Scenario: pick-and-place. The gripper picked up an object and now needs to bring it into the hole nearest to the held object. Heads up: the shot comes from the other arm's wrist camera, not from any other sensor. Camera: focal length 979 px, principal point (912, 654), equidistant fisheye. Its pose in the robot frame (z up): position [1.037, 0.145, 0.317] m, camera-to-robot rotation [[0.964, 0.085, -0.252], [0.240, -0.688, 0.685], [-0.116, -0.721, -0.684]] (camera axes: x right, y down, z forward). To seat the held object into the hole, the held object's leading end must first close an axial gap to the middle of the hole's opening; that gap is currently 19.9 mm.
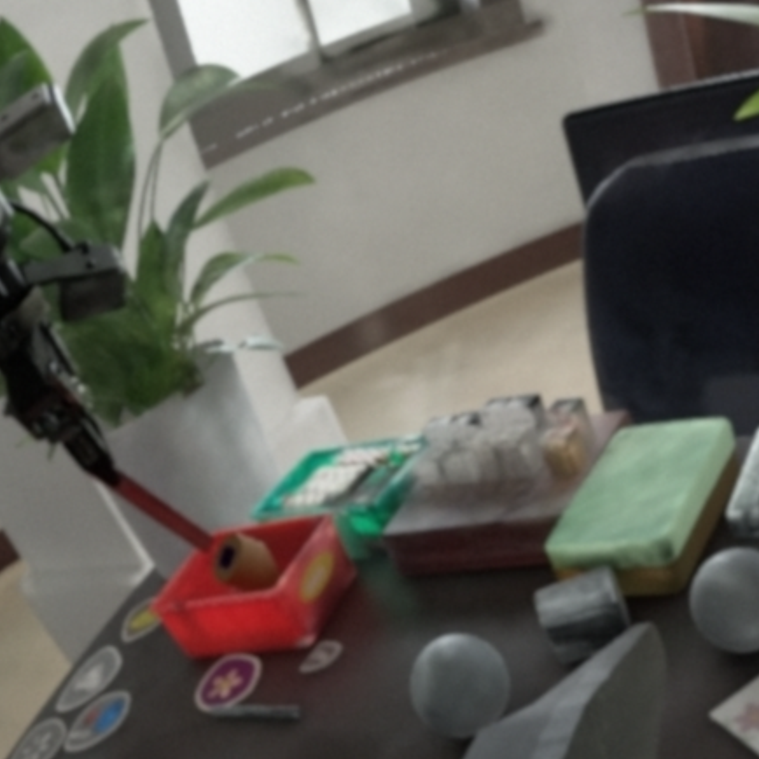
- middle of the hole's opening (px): (226, 557)
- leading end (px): (206, 543)
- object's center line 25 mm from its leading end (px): (184, 528)
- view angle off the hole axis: 58°
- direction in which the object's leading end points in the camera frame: [0.09, 0.33, 0.94]
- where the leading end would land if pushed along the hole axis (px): (226, 551)
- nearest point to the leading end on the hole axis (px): (206, 549)
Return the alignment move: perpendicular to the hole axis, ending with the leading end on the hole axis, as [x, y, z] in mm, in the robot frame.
[3.0, -3.9, -2.5]
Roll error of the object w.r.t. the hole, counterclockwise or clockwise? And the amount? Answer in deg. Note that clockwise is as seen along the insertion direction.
Hard to tell from this view: probably between 31° clockwise and 5° counterclockwise. A closer look or another angle would help.
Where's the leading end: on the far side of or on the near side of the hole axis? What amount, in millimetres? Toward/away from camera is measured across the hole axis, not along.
Hard to tell from this view: somewhere between 3.0 mm to the near side and 8.0 mm to the far side. A closer look or another angle would help.
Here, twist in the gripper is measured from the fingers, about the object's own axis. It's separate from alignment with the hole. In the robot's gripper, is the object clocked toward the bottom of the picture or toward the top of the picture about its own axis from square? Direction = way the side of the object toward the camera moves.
up
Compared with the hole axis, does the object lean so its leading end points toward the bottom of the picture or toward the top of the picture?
down
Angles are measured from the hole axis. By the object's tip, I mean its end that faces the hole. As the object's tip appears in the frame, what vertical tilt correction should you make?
Tip tilted up
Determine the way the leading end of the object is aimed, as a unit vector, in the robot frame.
[-0.13, 0.44, -0.89]
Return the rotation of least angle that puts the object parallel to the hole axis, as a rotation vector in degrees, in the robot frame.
[7, -8, -5]
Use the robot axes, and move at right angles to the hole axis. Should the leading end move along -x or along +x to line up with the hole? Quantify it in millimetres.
Can't tell exactly from this view: probably between 1.0 mm -x and 10.0 mm +x. A closer look or another angle would help.
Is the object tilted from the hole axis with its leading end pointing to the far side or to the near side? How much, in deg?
8° to the far side
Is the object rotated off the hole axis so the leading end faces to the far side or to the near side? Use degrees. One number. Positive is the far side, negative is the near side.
8
